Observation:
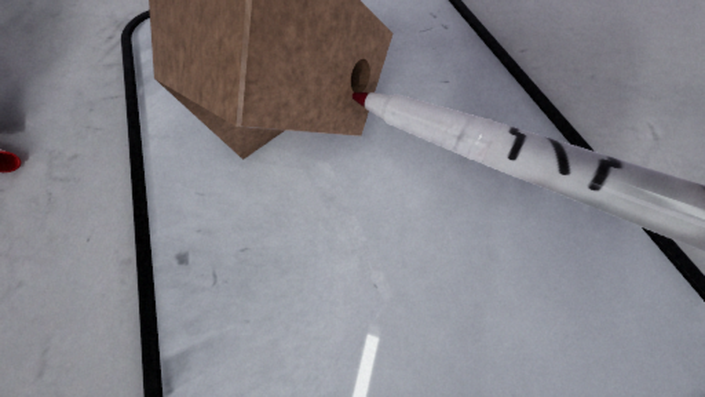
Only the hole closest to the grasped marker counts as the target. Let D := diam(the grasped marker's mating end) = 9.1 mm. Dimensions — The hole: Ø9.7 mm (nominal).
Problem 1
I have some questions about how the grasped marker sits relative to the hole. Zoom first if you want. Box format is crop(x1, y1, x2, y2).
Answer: crop(300, 0, 490, 190)
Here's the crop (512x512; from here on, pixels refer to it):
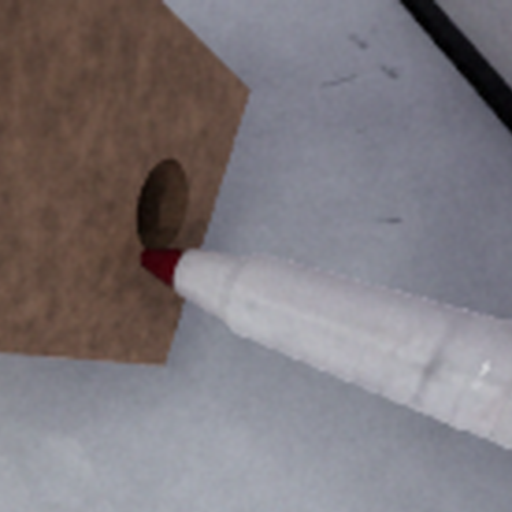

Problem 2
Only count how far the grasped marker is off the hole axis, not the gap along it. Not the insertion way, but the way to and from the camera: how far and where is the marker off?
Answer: 3 mm too close to the camera

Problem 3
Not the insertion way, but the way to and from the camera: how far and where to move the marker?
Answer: 3 mm farther from the camera

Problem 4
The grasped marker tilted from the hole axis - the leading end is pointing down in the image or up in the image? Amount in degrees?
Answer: up, 1 degree

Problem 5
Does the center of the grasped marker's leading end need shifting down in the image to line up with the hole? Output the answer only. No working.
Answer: no

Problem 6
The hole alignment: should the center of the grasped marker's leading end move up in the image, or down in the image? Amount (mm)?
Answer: up, 5 mm

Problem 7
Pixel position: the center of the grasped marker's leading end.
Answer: [142, 256]

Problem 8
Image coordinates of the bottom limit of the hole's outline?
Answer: [151, 252]

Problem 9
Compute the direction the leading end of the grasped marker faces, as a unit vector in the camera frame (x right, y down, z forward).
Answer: [-0.76, -0.47, 0.44]

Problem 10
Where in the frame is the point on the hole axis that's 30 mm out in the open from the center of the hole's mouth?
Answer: [417, 278]

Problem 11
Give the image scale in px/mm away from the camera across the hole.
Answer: 5.1

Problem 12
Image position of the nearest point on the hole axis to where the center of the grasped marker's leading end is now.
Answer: [168, 209]

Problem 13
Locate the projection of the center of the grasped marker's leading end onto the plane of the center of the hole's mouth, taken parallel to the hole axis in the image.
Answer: [137, 255]

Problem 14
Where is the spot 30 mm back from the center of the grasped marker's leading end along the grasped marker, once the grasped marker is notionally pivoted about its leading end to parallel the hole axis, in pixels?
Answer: [392, 339]
